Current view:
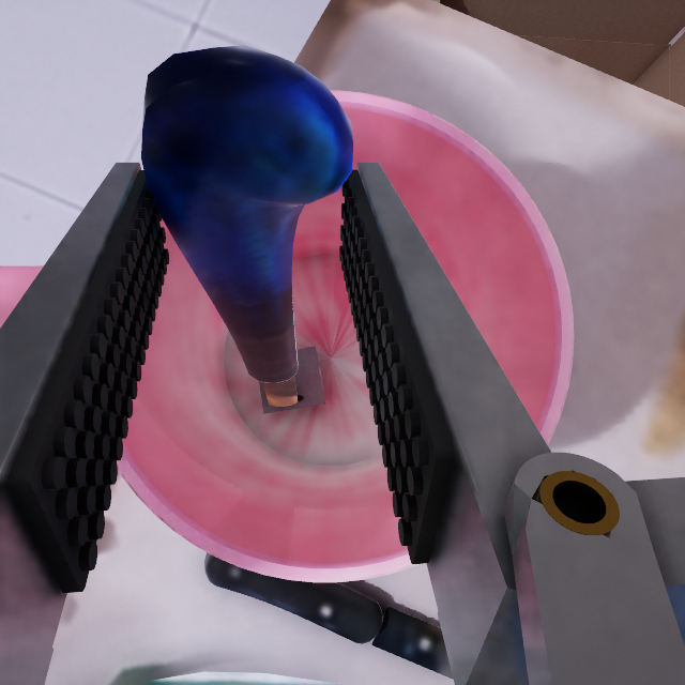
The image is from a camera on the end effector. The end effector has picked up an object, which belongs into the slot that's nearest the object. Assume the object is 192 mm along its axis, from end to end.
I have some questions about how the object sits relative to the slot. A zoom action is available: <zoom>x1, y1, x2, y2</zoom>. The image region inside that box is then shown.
<zoom>230, 350, 340, 460</zoom>
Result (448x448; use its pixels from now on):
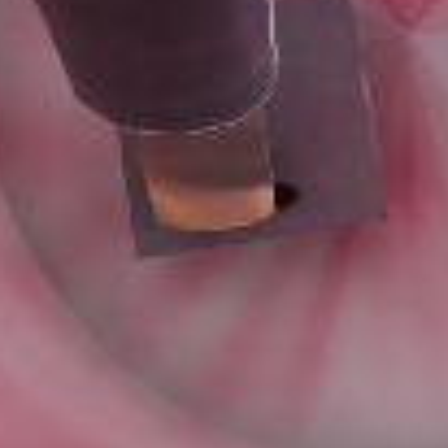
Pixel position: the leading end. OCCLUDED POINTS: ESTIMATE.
(218, 221)
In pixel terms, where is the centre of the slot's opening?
(237, 198)
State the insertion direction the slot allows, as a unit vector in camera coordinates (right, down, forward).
[-0.01, 0.10, 0.99]
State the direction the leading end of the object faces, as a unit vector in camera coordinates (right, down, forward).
[-0.04, 0.36, 0.93]
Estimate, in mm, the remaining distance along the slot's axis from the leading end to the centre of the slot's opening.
Unclear when looking along the axis: probably 0 to 29 mm. A look from the side would settle it.
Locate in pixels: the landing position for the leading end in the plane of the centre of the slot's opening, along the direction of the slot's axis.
(225, 221)
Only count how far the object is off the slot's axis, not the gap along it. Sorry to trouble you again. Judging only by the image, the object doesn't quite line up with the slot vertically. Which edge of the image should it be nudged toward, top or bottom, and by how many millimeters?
Top, 2.7 mm
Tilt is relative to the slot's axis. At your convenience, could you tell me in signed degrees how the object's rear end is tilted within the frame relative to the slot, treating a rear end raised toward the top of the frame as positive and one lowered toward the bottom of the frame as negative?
+15°
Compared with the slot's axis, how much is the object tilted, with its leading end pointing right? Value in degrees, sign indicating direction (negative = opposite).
-1
